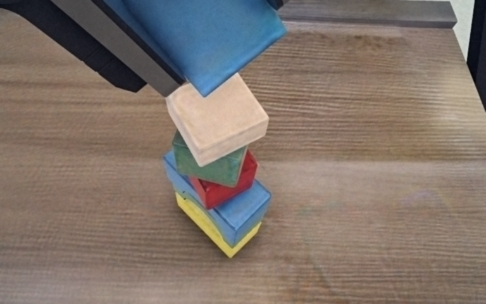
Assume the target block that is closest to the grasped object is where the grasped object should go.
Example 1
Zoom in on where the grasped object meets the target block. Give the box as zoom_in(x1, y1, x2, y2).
zoom_in(70, 0, 320, 250)
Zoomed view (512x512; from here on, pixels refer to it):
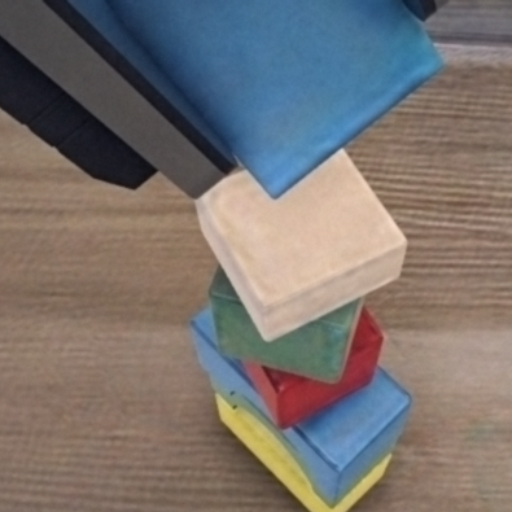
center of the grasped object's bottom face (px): (303,64)
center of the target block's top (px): (300,213)
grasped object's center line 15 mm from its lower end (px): (263,5)
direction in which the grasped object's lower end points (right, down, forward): [0.26, 0.16, 0.95]
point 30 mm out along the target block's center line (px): (303,97)
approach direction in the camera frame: [-0.08, 0.46, 0.89]
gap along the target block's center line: 36 mm
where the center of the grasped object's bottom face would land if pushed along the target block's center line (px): (300,212)

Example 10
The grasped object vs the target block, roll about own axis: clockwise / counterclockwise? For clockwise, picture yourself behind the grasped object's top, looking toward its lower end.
counterclockwise

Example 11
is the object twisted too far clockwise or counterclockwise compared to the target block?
counterclockwise

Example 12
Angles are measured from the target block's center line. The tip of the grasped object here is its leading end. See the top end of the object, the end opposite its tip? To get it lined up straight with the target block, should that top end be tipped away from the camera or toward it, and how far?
Away from the camera, 18 degrees.

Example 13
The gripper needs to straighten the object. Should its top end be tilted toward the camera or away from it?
away

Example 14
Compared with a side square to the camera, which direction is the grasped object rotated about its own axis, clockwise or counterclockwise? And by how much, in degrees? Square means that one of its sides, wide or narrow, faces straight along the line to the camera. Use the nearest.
counterclockwise, 3 degrees

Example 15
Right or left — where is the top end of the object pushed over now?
It is pushed over to the left.

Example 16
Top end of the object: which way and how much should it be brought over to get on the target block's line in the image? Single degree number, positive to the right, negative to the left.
20°

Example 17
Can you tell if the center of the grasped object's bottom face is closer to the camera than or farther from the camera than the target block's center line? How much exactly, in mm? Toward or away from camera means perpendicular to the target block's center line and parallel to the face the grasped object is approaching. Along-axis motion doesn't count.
0 mm
